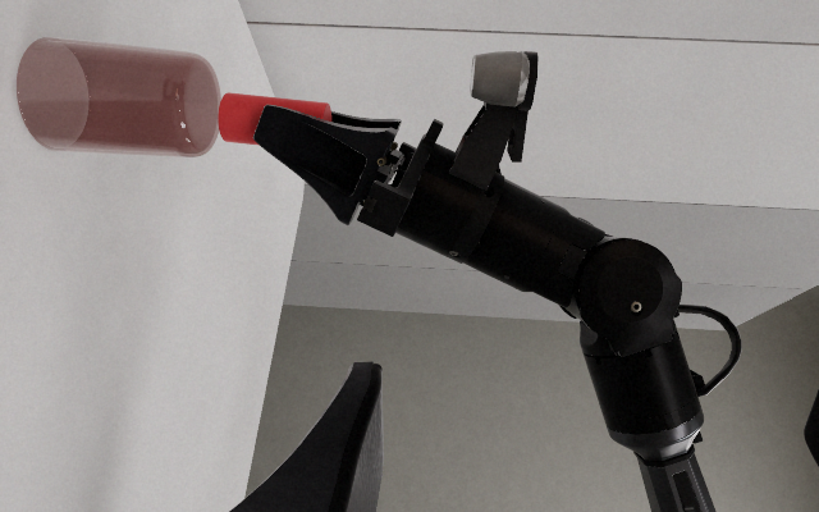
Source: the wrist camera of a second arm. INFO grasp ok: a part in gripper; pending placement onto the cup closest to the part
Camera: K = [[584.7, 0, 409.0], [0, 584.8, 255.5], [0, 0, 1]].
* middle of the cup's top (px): (204, 107)
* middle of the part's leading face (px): (227, 117)
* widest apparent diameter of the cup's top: 95 px
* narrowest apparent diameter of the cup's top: 39 px
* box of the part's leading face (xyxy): [217, 92, 235, 141]
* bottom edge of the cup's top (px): (204, 154)
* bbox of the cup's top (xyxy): [183, 58, 222, 153]
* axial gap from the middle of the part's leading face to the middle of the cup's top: 17.6 mm
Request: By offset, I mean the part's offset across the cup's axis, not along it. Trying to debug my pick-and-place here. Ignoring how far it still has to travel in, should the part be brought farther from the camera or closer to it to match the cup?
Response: Farther
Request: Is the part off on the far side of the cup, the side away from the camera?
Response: No
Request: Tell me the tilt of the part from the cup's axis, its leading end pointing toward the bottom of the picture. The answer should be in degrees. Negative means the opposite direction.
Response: -1.1
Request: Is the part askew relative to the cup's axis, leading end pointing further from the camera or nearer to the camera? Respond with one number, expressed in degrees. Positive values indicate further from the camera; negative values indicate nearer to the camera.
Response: -0.1
